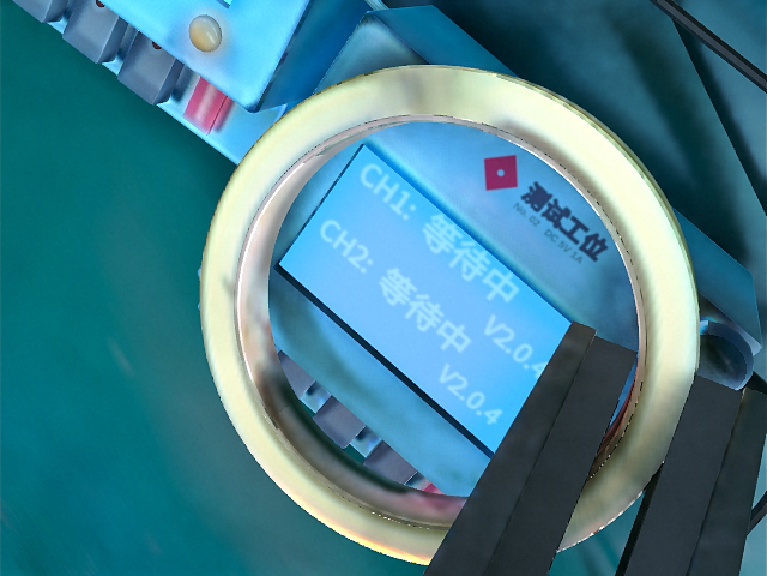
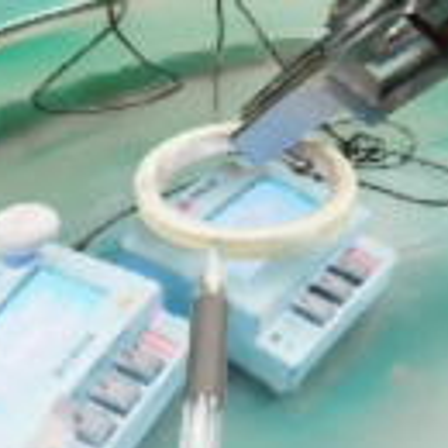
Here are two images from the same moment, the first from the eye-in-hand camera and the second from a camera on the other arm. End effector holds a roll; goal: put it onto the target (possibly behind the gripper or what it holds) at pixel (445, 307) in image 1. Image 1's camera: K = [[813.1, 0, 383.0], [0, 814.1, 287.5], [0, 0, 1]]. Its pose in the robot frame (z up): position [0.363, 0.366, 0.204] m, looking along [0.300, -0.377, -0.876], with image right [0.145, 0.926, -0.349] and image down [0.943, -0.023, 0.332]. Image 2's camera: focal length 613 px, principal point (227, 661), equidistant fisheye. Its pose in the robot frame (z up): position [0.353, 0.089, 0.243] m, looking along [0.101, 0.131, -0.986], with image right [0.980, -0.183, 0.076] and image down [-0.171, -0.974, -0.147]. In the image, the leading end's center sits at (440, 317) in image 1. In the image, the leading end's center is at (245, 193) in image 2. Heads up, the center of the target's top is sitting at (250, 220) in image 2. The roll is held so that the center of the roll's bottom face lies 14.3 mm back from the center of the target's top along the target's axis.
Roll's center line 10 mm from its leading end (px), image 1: (425, 330)
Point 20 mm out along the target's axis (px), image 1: (416, 344)
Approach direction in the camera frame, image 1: [0.35, -0.33, 0.88]
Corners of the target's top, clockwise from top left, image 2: (114, 244), (244, 149), (372, 210), (259, 317)
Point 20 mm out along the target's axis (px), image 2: (255, 188)
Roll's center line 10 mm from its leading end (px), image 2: (244, 176)
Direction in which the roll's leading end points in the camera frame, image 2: [0.04, 0.15, 0.99]
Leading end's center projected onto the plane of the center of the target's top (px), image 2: (242, 216)
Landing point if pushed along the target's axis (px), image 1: (459, 292)

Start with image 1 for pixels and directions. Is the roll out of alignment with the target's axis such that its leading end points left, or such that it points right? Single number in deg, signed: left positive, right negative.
0

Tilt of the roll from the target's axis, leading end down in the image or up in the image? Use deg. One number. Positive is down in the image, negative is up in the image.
7

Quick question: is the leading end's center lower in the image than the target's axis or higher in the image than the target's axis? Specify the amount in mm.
Higher, 3.9 mm
